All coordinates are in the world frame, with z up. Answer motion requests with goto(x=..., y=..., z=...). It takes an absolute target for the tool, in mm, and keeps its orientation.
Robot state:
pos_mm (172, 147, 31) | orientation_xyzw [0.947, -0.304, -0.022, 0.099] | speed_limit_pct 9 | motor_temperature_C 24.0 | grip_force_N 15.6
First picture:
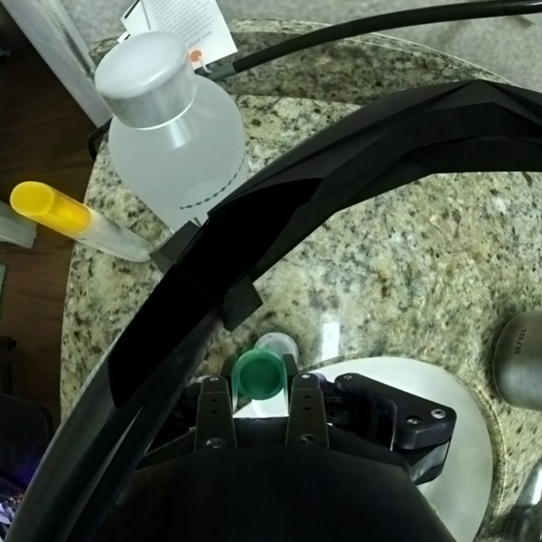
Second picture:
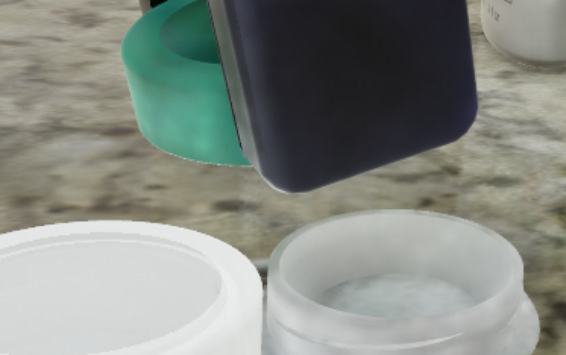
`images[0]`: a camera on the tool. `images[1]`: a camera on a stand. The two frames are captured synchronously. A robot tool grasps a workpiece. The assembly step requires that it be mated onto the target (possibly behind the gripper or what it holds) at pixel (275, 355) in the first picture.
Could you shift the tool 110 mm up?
goto(x=172, y=147, z=141)
